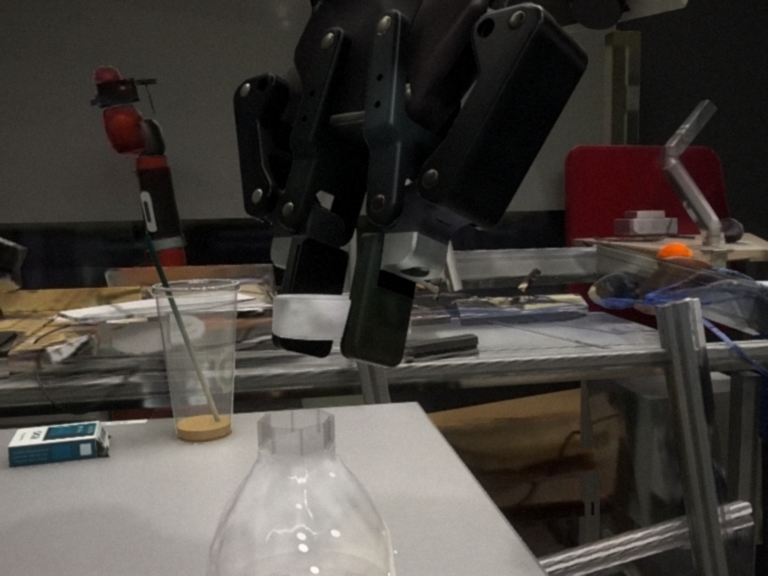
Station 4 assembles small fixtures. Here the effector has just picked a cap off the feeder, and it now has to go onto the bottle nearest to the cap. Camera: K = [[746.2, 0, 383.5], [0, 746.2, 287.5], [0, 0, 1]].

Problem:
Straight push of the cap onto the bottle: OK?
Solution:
Not yet. Tilt the cap's upper end 3 degrees to the left and 5 degrees toward the viewer, pivoting on its bottom. Shift the cap 8.6 mm to the left and 3.0 mm away from the viewer. Then push it straight on.
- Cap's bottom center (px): [320, 335]
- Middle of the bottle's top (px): [295, 418]
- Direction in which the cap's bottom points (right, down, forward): [-0.03, 1.00, 0.03]
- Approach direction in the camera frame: [0.02, 0.99, 0.12]
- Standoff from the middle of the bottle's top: 26.8 mm
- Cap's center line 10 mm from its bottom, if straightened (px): [319, 303]
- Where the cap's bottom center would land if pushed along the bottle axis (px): [323, 419]
